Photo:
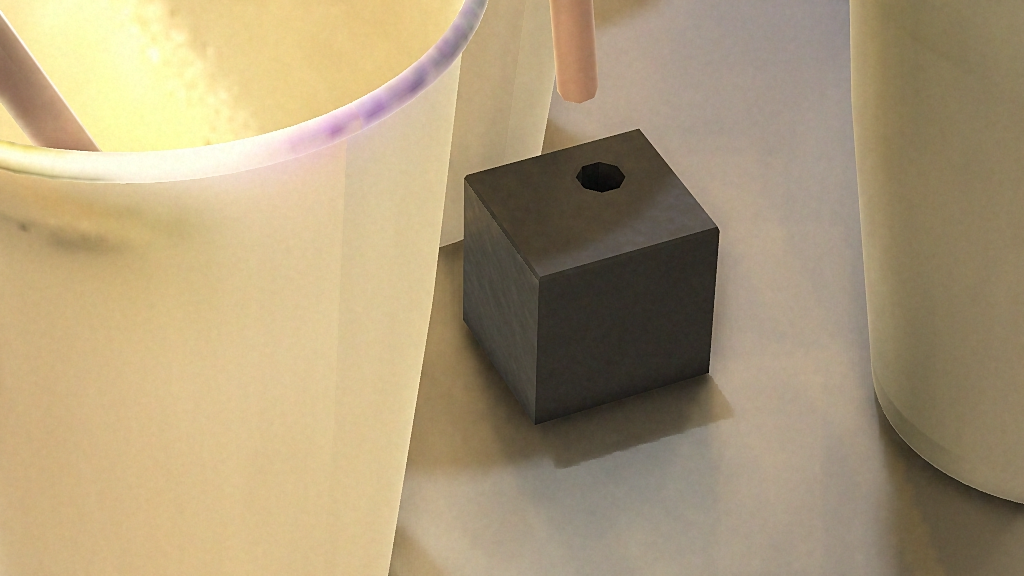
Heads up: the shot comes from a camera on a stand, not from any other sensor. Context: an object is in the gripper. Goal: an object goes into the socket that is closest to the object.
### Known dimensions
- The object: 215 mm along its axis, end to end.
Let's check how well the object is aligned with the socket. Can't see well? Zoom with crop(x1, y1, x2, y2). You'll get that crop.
crop(420, 0, 780, 360)
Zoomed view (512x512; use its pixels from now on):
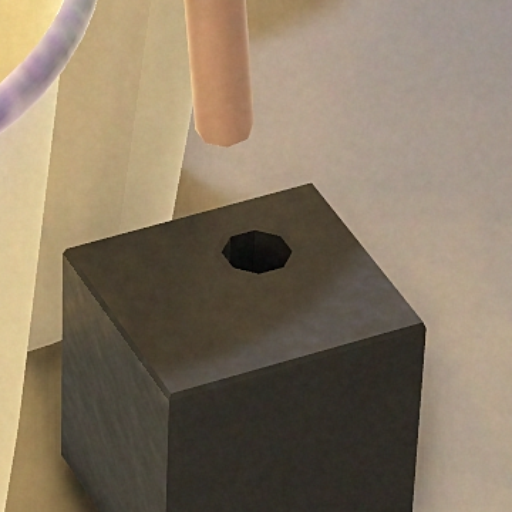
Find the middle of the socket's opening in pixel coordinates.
(256, 251)
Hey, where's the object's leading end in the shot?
(225, 128)
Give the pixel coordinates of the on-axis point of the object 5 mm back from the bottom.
(222, 91)
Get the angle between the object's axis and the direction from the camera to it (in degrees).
46 deg
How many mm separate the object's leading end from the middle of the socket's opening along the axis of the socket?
21 mm
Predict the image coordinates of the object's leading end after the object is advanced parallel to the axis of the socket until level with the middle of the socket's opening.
(218, 296)
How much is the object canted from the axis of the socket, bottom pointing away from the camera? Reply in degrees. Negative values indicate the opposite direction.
+8
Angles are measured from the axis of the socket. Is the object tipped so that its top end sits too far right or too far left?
left
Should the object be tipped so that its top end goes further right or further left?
right
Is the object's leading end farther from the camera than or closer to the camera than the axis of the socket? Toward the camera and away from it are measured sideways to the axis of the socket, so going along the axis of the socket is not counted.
closer
